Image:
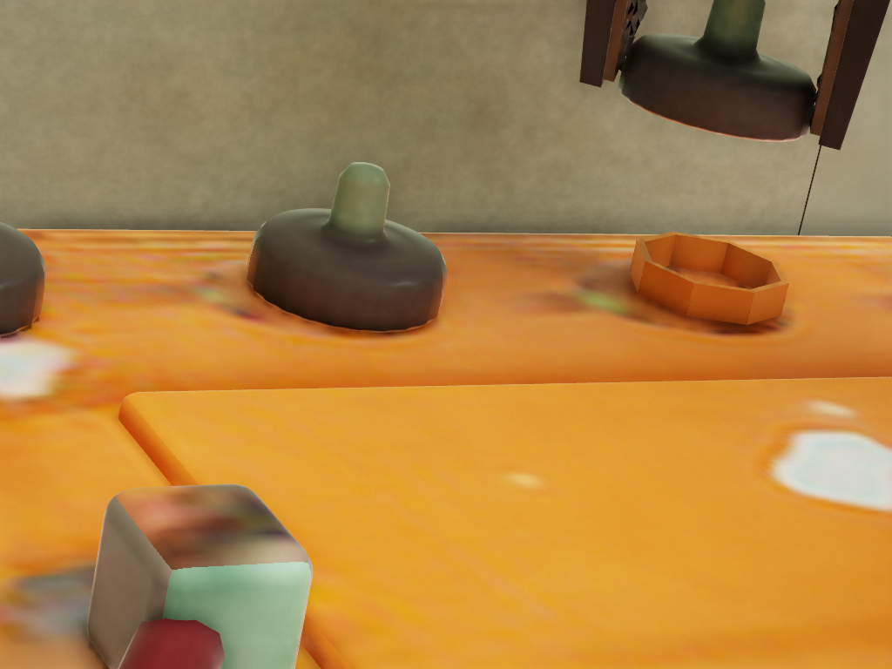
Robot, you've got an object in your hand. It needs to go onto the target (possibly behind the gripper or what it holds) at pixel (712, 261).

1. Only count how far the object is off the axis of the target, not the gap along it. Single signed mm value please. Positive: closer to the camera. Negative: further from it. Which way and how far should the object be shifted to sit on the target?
-14

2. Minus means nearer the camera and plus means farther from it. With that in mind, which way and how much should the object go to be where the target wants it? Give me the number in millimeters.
+14 mm

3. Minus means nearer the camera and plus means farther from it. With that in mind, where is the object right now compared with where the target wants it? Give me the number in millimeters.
-14 mm

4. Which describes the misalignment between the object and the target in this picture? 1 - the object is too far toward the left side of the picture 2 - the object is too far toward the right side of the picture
1

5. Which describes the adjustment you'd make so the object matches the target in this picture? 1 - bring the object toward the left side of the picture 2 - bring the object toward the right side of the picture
2

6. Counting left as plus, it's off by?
7 mm

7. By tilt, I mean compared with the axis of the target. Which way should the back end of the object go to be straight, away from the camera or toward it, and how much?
Toward the camera, 4 degrees.
